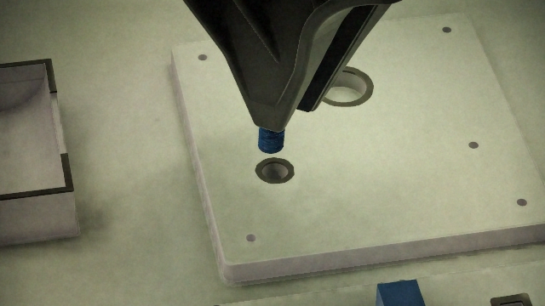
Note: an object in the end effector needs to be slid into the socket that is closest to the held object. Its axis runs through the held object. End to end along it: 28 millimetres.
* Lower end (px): (270, 145)
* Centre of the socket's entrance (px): (275, 170)
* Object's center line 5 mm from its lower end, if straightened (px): (271, 134)
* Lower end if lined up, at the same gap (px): (276, 131)
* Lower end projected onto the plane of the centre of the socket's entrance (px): (269, 184)

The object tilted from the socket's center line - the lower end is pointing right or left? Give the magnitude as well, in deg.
Left, 2°

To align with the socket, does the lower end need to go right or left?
Right

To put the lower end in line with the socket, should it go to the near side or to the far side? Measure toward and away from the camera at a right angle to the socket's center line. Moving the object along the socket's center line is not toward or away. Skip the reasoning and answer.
Far side

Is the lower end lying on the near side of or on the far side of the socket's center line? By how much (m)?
Near side, 0.0069 m
